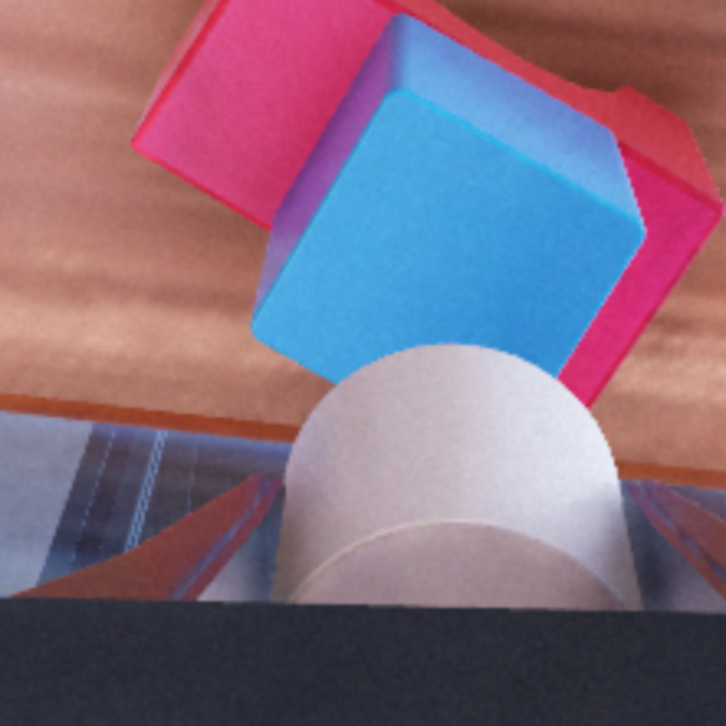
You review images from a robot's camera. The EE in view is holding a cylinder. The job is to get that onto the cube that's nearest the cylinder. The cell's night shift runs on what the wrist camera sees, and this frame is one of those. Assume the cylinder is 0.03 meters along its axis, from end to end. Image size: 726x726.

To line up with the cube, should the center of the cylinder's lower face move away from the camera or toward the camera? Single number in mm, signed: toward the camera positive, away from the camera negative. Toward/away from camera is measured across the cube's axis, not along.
9.1
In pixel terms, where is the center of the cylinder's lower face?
[450, 502]
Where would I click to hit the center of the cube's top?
[445, 281]
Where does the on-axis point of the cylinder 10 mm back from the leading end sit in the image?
[452, 564]
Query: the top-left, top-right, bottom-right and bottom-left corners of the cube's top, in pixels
[393, 81], [652, 227], [496, 476], [242, 335]
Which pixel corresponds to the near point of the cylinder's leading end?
[444, 341]
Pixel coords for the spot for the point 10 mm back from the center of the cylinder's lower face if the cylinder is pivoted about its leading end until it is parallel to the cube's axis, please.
[453, 565]
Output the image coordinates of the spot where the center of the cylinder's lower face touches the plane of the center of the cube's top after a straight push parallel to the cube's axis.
[446, 370]
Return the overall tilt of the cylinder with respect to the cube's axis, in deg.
1°
